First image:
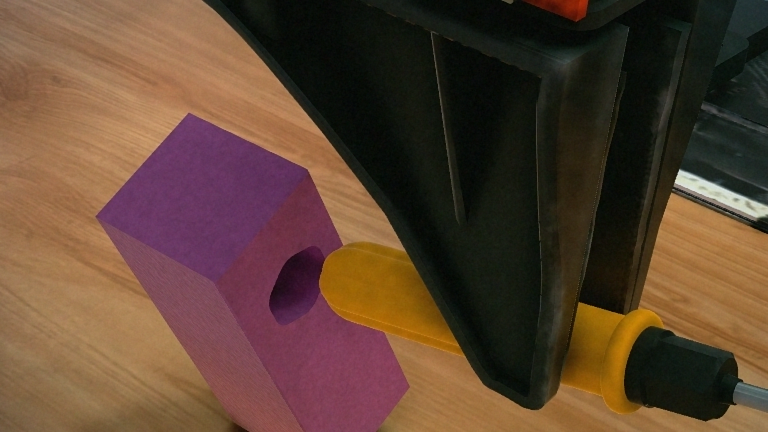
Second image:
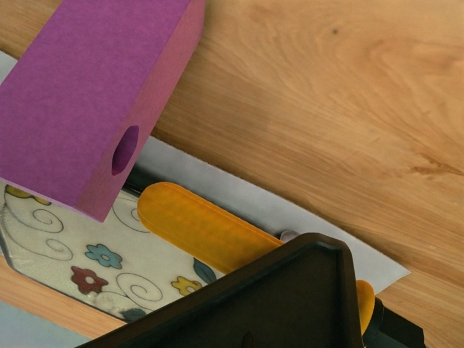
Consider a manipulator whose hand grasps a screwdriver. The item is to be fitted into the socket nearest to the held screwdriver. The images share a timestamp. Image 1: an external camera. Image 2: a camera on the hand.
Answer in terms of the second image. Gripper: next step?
Tilt the screwdriver's rear end 5.8° up in the image and 8.1° away from the camera, pivoting on its leading end. Shift the screwdriver 11.5 mm up in the image and 3.8 mm away from the camera. Then push it straight in.
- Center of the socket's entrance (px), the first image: (298, 285)
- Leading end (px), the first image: (329, 272)
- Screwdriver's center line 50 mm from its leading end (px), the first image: (533, 332)
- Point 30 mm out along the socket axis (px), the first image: (405, 342)
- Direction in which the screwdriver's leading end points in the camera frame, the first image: [-0.80, -0.21, 0.57]
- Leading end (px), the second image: (142, 195)
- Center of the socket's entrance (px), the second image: (125, 150)
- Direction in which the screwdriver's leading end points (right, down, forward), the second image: [-0.88, -0.46, 0.14]
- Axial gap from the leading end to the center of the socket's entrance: 12.2 mm
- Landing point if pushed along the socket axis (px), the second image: (107, 181)
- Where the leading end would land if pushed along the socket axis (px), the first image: (286, 249)
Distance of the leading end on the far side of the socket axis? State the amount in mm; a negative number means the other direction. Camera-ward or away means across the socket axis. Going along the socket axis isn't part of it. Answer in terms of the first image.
-10.8
